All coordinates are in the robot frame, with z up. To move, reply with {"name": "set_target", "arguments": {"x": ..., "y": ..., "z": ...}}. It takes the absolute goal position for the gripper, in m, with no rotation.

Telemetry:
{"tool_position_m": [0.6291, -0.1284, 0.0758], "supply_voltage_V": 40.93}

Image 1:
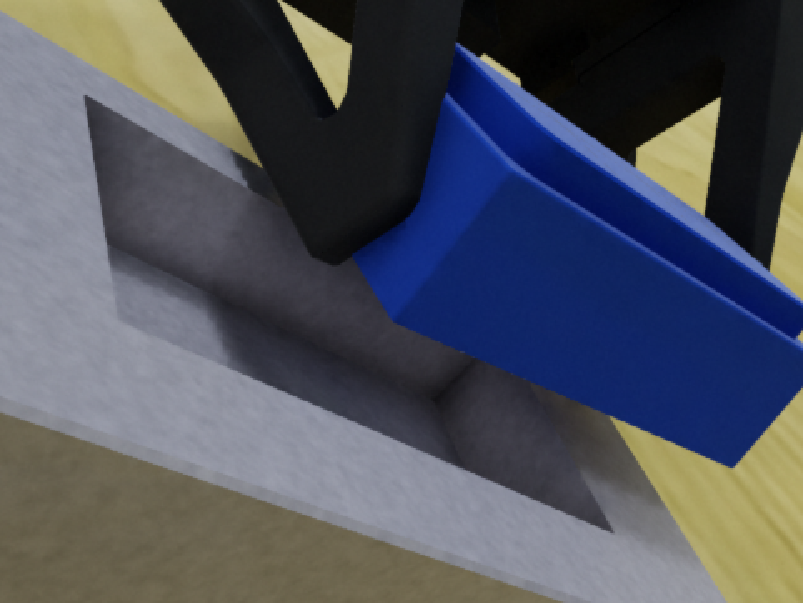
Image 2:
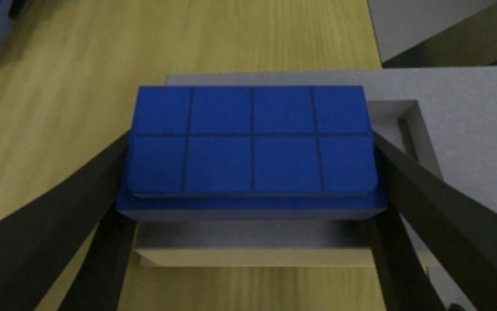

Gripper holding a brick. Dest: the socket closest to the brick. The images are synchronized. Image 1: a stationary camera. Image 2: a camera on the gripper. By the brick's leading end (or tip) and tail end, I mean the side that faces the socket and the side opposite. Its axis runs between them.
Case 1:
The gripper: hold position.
{"name": "set_target", "arguments": {"x": 0.6291, "y": -0.1284, "z": 0.0758}}
